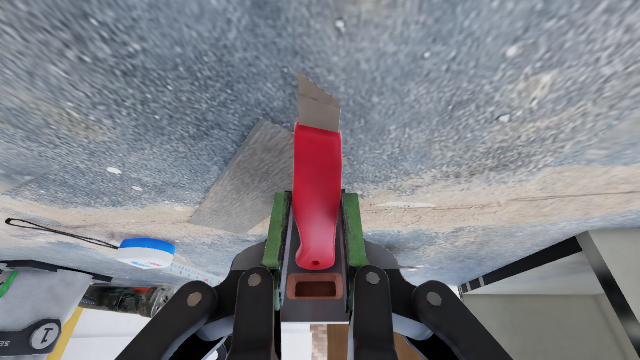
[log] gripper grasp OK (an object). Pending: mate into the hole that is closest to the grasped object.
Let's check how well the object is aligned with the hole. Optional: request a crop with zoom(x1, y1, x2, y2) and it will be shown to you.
zoom(250, 180, 420, 350)
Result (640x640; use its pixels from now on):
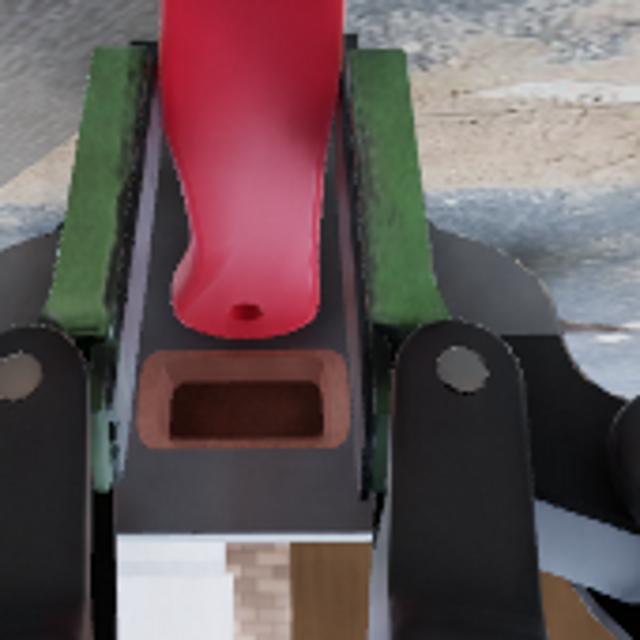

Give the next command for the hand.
Swing the object's rear end 9° toward the bottom of the picture, pivoting on its leading end. Shift the object 13.0 mm toward the bottom of the picture. Then push it straight in.

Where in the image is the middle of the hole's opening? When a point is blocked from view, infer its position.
[243, 398]

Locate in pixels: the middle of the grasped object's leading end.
[245, 321]

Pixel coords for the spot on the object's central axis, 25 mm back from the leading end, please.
[245, 263]

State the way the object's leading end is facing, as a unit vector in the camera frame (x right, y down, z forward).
[-0.01, 0.65, 0.76]

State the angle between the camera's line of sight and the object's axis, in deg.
22

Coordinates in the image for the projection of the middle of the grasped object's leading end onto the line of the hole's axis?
[243, 395]

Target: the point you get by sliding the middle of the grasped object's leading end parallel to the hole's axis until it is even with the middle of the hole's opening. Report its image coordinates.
[245, 324]
